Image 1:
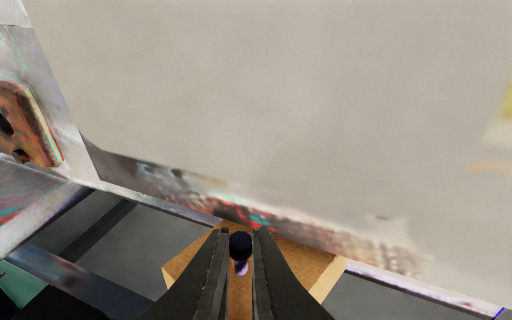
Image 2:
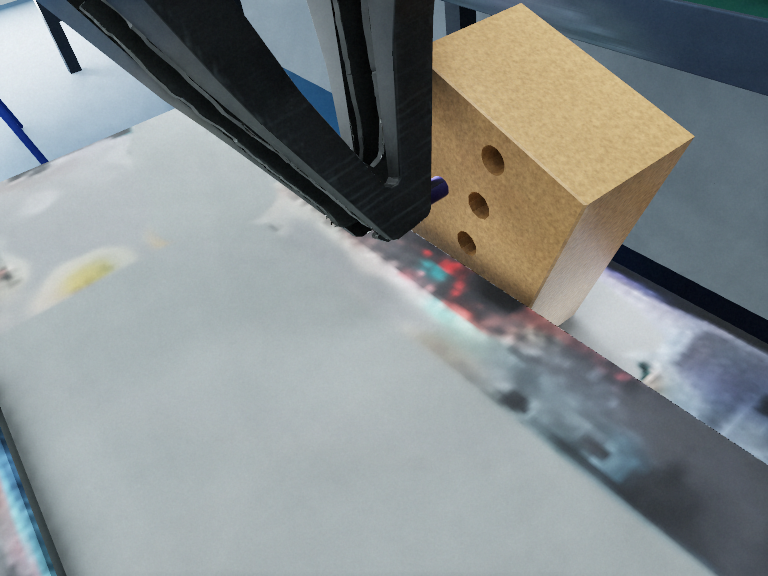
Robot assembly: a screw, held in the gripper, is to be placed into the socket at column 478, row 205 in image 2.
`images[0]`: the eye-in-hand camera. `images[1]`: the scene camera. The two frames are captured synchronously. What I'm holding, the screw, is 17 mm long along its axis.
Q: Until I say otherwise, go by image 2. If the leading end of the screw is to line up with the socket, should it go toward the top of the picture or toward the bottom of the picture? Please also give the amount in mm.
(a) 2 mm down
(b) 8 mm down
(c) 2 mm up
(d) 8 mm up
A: b
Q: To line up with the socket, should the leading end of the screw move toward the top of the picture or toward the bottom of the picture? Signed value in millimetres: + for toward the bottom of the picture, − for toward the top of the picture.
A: 8
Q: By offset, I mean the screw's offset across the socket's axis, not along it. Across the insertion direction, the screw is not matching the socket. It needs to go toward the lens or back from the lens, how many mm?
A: Back from the lens, 2 mm.
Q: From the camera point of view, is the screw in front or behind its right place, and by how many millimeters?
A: In front, 2 mm
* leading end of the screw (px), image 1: (240, 270)
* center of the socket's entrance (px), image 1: (240, 262)
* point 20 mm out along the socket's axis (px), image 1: (239, 229)
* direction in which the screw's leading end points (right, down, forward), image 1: [-0.01, 0.83, 0.56]
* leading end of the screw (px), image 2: (442, 185)
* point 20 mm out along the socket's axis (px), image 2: (409, 245)
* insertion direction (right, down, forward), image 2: [0.80, -0.48, 0.37]
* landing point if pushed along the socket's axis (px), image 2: (466, 172)
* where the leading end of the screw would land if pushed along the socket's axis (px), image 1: (241, 280)
